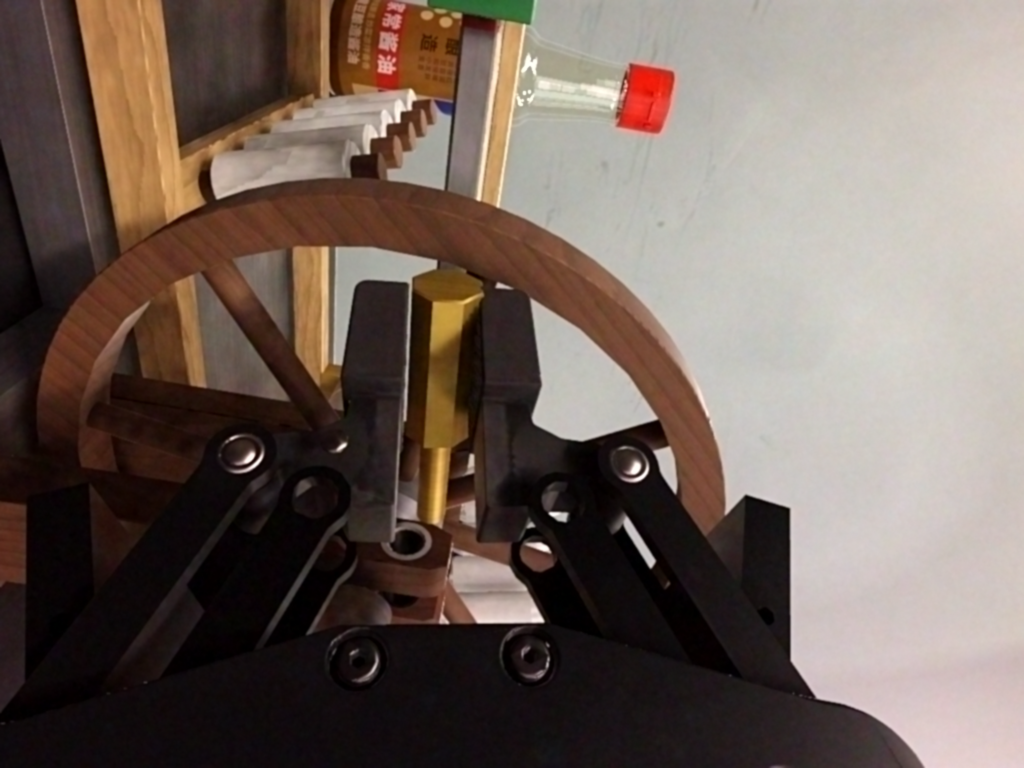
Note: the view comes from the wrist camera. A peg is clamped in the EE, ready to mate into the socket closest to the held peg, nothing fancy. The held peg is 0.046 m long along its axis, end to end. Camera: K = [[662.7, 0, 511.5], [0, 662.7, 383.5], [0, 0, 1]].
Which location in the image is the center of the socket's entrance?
(406, 541)
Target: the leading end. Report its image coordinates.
(430, 517)
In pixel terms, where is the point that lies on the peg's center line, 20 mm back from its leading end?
(436, 429)
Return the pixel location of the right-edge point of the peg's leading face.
(444, 517)
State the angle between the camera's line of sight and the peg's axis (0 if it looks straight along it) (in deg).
44
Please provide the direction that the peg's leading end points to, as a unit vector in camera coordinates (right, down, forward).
[-0.12, 0.82, 0.56]
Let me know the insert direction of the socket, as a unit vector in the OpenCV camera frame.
[-0.12, 0.83, 0.54]
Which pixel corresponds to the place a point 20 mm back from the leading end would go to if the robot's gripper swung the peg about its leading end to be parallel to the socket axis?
(437, 427)
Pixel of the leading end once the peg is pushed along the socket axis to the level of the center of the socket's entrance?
(428, 534)
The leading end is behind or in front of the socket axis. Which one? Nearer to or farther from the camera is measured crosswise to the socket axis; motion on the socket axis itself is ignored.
Behind
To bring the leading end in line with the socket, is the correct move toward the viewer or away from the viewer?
Toward
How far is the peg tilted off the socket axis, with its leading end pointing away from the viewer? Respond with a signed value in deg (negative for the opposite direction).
1
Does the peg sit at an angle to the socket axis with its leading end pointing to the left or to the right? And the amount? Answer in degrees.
0°
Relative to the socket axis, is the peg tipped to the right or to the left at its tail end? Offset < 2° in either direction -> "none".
none
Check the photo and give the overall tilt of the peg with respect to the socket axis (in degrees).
1
